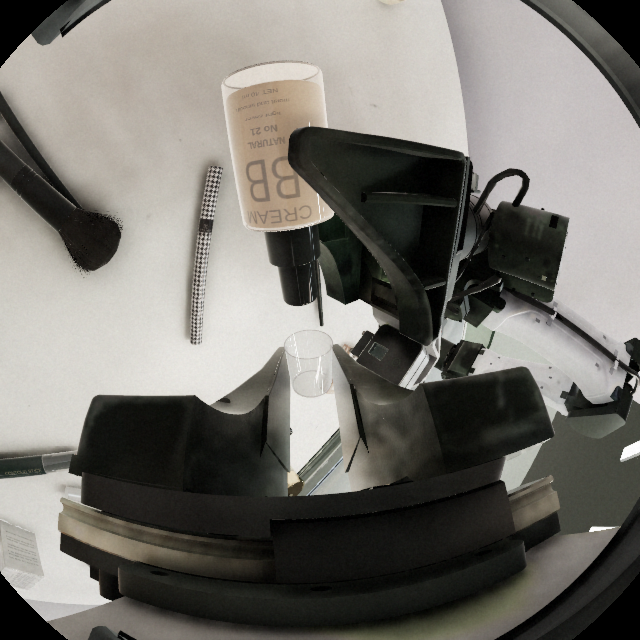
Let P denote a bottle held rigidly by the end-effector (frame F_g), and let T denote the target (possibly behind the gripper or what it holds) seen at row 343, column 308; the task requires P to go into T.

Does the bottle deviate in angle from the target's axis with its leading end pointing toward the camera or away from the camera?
away

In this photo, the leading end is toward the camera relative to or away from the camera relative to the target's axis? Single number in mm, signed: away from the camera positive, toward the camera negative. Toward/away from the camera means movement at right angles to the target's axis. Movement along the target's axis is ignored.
13

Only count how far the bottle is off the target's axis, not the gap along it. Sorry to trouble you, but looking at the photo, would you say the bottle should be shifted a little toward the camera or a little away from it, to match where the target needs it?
toward

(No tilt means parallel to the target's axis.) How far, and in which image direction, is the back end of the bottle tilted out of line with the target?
3° to the left

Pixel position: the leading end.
[300, 298]

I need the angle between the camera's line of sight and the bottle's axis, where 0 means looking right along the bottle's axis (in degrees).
60°

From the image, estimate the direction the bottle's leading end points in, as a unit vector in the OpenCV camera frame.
[0.09, 0.82, 0.57]

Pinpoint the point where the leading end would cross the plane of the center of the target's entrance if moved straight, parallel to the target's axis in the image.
[303, 328]

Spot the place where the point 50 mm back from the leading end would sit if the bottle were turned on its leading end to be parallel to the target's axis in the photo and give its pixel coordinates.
[292, 188]
